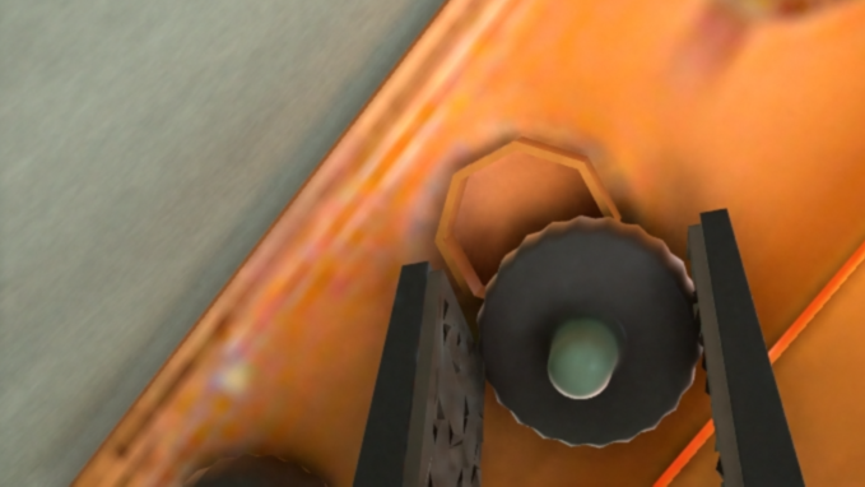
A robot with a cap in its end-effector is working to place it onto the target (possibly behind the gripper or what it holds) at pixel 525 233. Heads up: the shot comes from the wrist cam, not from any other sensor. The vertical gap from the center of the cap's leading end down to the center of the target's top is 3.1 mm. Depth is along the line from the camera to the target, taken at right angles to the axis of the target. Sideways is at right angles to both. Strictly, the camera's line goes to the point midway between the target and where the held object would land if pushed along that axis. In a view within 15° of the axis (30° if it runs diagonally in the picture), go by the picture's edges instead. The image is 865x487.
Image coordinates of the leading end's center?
x=593, y=322
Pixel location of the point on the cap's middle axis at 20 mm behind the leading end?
x=581, y=363
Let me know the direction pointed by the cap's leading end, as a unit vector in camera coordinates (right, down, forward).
[0.03, -0.10, 0.99]
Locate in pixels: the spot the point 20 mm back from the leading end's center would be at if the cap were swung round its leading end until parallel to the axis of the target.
x=579, y=364
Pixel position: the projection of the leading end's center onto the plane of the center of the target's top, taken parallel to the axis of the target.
x=595, y=317
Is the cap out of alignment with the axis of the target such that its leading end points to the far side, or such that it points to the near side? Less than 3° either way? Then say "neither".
neither
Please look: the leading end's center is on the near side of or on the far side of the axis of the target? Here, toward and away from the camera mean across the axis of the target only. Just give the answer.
far side
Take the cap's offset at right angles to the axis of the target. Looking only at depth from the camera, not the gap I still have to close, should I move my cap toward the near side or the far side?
Toward the near side.
